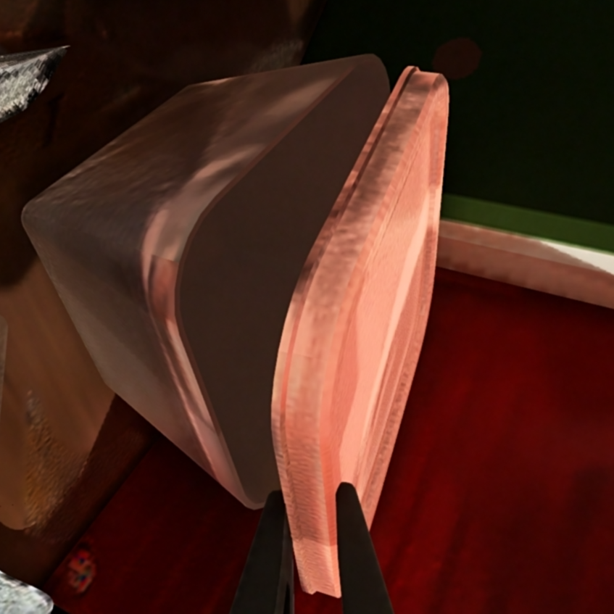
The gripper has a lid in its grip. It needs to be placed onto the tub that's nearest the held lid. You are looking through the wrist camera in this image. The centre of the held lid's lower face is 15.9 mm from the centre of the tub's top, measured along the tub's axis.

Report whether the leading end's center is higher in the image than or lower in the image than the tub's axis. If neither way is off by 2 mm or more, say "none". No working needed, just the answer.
Lower
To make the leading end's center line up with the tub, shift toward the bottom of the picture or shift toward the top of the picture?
Up
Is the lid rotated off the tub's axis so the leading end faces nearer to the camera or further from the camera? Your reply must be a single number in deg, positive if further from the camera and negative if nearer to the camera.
-9.1
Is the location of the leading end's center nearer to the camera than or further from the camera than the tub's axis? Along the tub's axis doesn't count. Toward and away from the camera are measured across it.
Nearer
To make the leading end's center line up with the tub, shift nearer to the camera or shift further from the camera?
Further
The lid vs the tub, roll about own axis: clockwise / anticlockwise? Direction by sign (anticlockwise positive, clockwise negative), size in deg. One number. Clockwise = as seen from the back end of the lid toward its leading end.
1.0
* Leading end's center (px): (365, 322)
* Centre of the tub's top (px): (322, 279)
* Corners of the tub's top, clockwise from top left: (148, 258), (387, 28), (402, 289), (255, 538)
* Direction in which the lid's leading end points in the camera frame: [-0.95, -0.18, 0.25]
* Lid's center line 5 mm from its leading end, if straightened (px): (383, 327)
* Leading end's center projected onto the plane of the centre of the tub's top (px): (311, 306)
